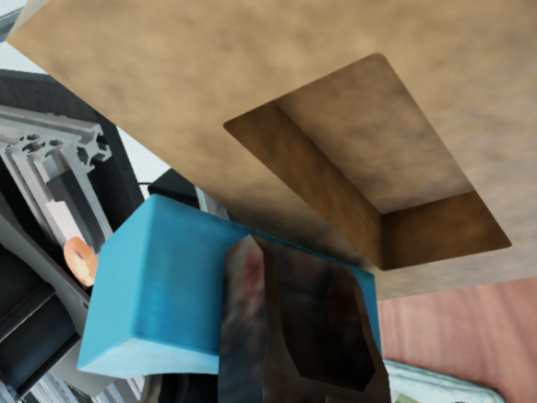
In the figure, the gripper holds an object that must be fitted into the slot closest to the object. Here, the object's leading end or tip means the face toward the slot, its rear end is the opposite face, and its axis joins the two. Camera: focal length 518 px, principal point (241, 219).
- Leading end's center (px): (242, 260)
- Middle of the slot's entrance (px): (381, 191)
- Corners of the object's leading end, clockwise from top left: (152, 191), (376, 274), (302, 307), (100, 246)
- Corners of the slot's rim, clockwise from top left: (219, 124), (380, 49), (513, 246), (382, 271)
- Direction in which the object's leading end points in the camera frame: [0.04, -0.86, 0.51]
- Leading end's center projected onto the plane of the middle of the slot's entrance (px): (245, 241)
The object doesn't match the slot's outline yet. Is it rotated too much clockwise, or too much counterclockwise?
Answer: It's rotated too much counterclockwise.
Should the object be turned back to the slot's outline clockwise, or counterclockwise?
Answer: clockwise
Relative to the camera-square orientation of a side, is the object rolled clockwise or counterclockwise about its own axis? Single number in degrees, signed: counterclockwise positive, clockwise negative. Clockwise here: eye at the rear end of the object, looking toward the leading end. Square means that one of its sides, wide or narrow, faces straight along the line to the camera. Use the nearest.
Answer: -33
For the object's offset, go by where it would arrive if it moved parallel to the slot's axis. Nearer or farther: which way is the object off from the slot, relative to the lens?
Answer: Farther
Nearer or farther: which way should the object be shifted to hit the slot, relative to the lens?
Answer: Nearer
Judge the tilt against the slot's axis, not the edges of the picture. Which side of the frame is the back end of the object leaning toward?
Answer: Right
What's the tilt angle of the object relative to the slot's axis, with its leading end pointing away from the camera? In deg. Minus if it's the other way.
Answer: -1
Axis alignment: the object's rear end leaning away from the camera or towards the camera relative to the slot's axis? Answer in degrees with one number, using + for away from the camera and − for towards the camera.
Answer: 1
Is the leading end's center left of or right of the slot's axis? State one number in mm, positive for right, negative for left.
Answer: -29
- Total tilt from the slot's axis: 6 deg
